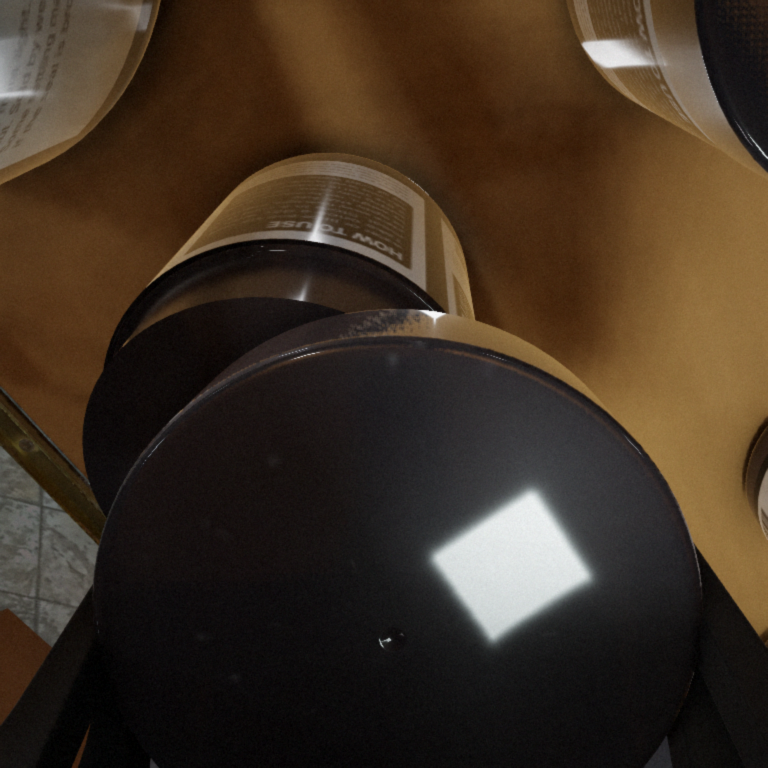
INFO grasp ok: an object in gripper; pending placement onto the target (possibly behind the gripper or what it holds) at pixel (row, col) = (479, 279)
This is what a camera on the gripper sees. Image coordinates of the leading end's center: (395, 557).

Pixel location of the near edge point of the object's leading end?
(445, 312)

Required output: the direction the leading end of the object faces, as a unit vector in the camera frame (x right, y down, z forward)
[0.03, -0.26, 0.96]

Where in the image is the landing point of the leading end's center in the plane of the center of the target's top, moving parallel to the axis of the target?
(399, 484)

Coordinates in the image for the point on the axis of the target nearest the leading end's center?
(259, 552)

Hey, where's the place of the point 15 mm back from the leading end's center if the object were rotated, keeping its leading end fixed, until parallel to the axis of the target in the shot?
(393, 622)

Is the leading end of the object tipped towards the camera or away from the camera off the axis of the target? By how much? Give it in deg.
14 degrees away

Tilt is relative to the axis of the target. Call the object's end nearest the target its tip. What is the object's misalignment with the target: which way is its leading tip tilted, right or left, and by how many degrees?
Right, 2 degrees

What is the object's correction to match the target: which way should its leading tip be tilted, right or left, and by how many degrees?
Left, 2 degrees

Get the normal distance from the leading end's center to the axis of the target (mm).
25
